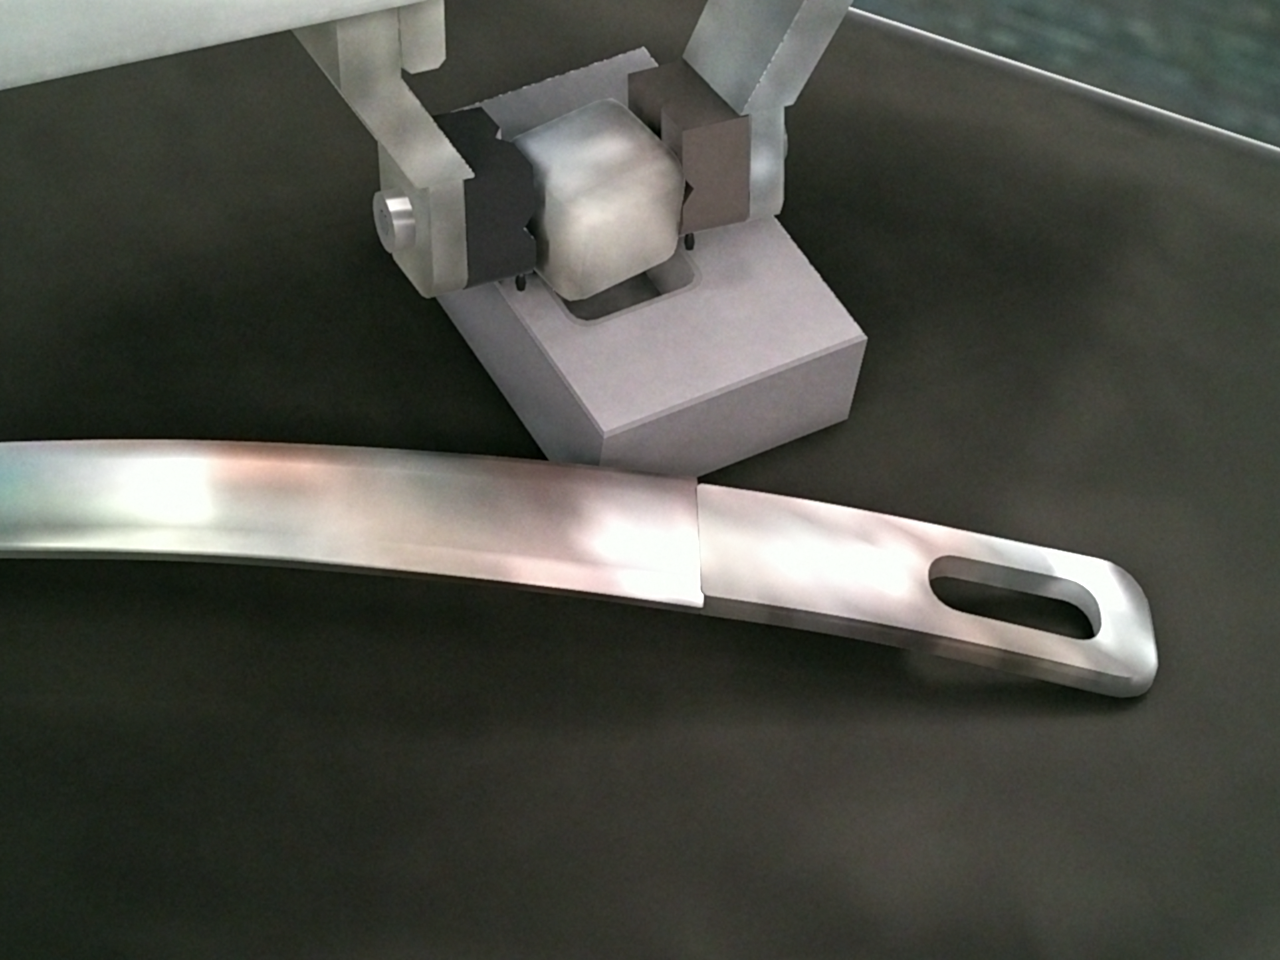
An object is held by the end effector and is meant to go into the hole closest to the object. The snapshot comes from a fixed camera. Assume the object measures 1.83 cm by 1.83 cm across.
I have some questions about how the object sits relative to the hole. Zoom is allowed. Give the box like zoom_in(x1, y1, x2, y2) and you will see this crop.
zoom_in(430, 50, 790, 410)
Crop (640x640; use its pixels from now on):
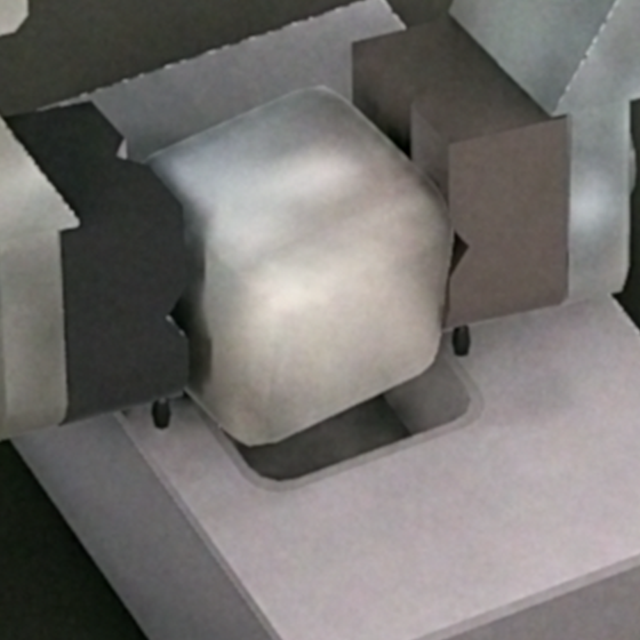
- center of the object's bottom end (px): (276, 354)
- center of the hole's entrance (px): (311, 363)
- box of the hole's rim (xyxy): [140, 240, 483, 490]
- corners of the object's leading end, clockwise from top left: (114, 331), (305, 243), (439, 376), (247, 468)
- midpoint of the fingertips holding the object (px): (274, 334)
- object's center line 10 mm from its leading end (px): (287, 256)
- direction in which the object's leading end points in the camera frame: [-0.09, 0.67, 0.74]
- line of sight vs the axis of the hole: 42 deg
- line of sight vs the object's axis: 46 deg
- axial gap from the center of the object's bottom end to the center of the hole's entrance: 4.3 mm
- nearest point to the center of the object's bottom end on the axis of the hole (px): (318, 325)
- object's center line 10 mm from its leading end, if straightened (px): (291, 262)
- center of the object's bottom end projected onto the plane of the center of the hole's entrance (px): (270, 392)
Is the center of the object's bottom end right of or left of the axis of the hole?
left
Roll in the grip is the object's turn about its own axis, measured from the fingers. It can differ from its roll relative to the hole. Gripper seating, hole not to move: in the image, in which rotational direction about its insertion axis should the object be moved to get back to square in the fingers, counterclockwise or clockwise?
Clockwise
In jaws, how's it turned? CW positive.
-14°
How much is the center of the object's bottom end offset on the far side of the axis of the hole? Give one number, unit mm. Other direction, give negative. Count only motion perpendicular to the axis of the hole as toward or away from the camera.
-3.5
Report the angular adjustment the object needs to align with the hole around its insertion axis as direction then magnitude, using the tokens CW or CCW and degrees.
CW 6
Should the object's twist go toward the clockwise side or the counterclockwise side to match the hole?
clockwise
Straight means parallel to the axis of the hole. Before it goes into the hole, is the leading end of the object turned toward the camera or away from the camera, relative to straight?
toward
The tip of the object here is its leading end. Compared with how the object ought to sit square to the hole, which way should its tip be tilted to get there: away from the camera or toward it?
Away from the camera
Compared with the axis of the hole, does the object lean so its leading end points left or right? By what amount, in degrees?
2 deg right
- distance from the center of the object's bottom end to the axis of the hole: 4.4 mm
